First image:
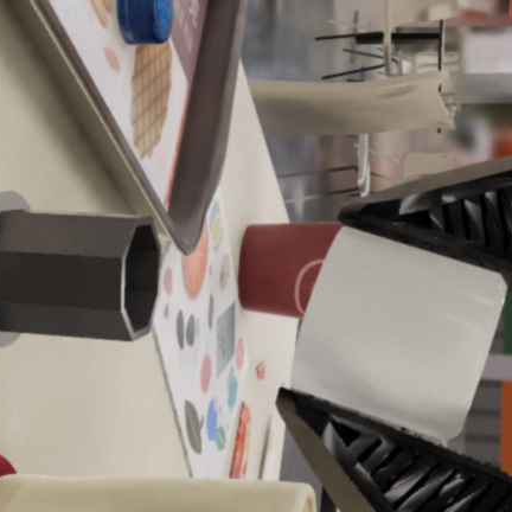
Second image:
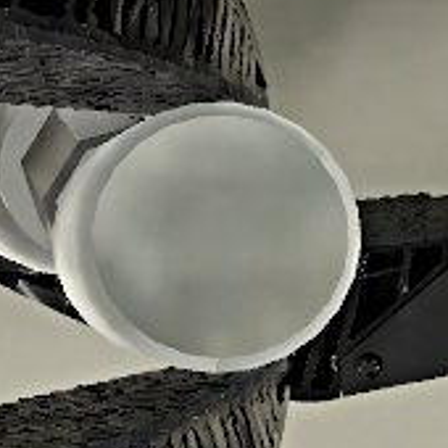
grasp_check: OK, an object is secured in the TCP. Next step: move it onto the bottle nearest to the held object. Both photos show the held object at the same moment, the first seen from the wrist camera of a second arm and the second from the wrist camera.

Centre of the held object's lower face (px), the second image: [185, 239]
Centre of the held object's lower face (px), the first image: [319, 307]
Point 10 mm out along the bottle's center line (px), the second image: [152, 224]
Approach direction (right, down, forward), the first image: [-0.97, -0.06, 0.22]
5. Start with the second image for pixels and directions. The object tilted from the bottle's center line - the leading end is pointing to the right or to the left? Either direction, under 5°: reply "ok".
ok
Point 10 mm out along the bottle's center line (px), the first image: [200, 281]
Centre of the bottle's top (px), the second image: [138, 206]
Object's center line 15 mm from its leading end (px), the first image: [410, 337]
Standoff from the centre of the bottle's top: 30.0 mm
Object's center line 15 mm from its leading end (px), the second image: [206, 237]
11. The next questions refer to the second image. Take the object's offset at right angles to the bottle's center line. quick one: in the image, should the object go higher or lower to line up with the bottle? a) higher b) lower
b
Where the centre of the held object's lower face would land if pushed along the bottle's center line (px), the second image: [139, 184]
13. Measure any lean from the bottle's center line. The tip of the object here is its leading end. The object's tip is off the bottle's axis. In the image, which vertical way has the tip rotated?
Down
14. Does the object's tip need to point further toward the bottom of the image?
No
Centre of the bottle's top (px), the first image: [142, 278]
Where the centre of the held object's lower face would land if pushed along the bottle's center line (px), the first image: [140, 295]
